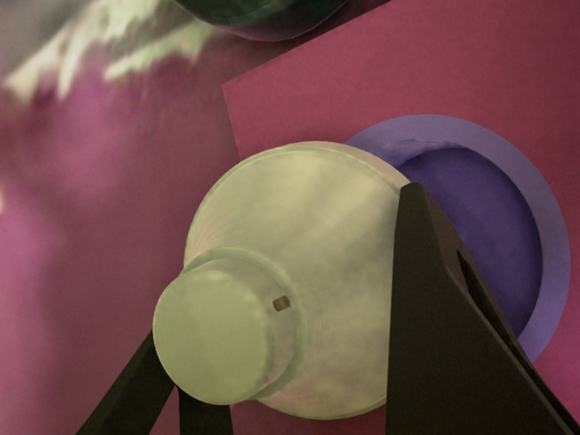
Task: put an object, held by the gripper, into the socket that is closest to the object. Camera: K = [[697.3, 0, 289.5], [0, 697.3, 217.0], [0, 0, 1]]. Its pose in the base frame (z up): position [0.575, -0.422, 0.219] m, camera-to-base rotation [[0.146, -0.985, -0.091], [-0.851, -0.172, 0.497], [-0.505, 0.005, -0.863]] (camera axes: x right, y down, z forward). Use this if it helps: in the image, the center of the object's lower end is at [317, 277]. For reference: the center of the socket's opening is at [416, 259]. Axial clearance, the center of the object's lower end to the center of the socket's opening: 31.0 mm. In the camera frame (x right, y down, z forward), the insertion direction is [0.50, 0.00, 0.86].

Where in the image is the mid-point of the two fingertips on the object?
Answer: [297, 264]

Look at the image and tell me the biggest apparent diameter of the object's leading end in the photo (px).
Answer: 272 px

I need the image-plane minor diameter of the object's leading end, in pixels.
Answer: 247 px

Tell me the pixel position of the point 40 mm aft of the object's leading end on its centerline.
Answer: [230, 326]

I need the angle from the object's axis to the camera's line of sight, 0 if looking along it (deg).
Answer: 24.5°

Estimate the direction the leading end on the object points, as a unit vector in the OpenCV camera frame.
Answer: [0.40, -0.13, 0.91]

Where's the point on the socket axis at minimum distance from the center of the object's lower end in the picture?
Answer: [364, 268]

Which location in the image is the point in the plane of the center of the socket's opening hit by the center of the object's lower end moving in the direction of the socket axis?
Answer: [374, 267]

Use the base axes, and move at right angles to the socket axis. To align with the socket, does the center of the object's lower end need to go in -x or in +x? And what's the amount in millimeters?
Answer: +x, 4 mm

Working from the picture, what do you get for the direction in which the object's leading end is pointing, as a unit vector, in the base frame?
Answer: [0.10, 0.14, -0.99]

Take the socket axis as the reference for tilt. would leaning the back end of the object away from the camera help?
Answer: yes

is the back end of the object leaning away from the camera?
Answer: no

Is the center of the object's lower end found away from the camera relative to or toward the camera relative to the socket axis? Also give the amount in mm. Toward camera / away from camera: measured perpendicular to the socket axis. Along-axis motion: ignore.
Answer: away, 12 mm

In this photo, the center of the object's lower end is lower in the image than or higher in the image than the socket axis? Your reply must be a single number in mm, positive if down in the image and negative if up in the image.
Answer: 0

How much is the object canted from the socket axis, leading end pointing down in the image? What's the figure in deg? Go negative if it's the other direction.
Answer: -8.2
